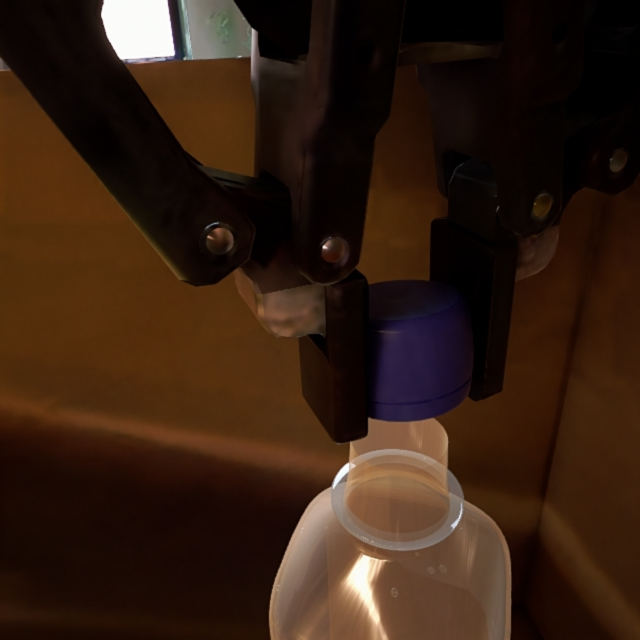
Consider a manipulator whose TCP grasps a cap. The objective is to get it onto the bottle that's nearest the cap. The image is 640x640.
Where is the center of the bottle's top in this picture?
(398, 436)

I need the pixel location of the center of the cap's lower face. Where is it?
(403, 389)

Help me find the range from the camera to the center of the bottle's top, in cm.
14.2 cm

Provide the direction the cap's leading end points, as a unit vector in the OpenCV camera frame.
[0.11, 0.93, 0.36]

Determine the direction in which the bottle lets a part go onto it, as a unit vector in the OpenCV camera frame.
[0.04, 0.88, 0.48]

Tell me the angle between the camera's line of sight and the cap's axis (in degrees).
62 degrees

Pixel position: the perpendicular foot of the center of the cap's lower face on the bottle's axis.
(400, 388)

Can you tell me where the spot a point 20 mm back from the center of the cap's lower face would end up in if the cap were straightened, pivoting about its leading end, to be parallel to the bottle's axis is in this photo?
(406, 310)

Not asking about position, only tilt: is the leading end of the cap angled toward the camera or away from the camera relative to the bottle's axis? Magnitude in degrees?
toward, 7 degrees

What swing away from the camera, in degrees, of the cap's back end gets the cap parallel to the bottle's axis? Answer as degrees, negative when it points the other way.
-7

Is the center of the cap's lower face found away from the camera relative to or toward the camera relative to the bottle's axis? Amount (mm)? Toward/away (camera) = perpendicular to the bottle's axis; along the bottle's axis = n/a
0 mm
